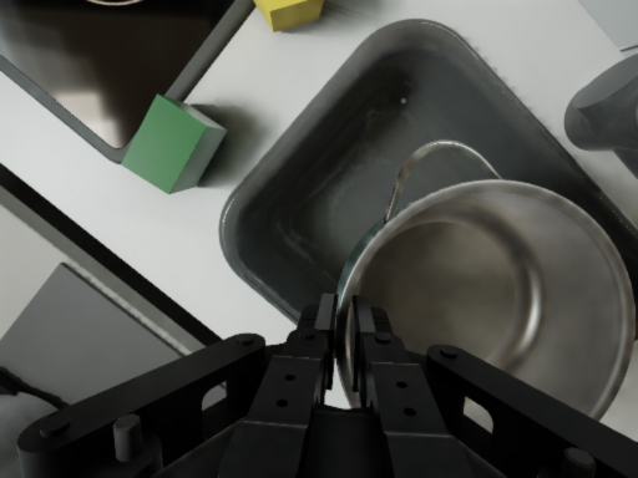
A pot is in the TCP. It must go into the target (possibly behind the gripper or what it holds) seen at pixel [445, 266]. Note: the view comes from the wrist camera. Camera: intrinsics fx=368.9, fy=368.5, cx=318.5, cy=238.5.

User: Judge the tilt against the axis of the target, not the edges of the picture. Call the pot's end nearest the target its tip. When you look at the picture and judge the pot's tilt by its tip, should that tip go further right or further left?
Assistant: The tip should go further right.
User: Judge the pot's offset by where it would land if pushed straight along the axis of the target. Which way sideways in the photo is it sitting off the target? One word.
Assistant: left
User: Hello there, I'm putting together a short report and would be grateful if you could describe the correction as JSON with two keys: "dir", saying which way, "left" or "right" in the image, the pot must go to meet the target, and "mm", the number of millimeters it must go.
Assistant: {"dir": "right", "mm": 10.8}
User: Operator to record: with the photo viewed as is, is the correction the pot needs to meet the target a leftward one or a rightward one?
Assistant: Rightward
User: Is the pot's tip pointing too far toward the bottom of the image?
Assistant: Yes
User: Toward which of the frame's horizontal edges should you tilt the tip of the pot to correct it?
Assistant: Toward the top edge
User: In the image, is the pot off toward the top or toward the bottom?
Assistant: Bottom
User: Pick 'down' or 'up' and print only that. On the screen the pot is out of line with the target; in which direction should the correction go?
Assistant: up
